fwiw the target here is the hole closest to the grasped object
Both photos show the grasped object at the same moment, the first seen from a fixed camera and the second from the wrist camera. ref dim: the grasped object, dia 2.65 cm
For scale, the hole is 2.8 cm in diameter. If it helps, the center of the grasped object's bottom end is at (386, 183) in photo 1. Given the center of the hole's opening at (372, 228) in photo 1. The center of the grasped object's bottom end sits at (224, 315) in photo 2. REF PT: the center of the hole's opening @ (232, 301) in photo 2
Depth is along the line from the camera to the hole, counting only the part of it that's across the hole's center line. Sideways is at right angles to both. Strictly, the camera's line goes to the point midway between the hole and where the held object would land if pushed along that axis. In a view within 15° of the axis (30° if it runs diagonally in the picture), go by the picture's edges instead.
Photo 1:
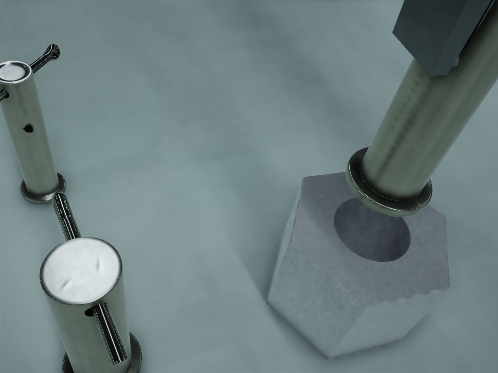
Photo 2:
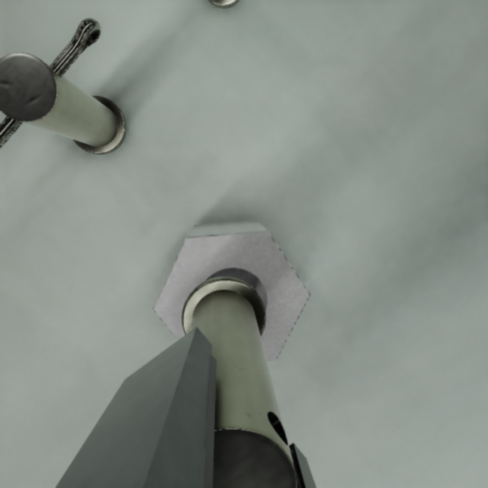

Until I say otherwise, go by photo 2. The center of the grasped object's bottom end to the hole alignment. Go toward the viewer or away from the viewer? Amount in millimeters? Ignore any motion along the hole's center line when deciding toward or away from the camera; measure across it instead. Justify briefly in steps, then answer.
Photo 2: leading end at (224, 315), hole at (232, 301)
Photo 1: leading end at (386, 183), hole at (372, 228)
Let g be the gap along the axis, d the offset away from photo 2's camera, and s the offset to the right in photo 2
s ≈ -3.4 mm
In photo 2 it looks 4.0 mm out along the axis: 0.32 g + 0.95 d + 0.04 s = 4.0
In photo 1 it looks 14.2 mm out along the axis: 0.68 g + 0.24 d + 0.69 s = 14.2
Solving: g = 25.9 mm, d = -4.4 mm
So: 4.4 mm away
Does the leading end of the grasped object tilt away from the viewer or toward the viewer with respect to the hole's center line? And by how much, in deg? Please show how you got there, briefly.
If it were straight, the grasped object would be seen about 21° from end-on
It's seen about 22° from end-on
Its tail end leans 22 - 21 = 1° away from the viewer, so its leading end points toward the viewer
So: 1 degree toward
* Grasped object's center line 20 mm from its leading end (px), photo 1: (414, 136)
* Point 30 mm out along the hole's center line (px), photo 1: (406, 171)
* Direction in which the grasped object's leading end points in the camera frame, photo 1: [-0.16, 0.64, 0.75]
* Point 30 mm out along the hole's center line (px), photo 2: (236, 333)
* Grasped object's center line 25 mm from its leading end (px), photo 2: (224, 353)
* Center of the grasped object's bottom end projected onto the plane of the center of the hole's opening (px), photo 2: (223, 291)
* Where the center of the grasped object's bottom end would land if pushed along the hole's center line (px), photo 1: (359, 231)
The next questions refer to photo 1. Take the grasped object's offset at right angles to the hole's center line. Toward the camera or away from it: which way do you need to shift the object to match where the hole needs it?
Away
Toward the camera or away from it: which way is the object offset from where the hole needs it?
Toward
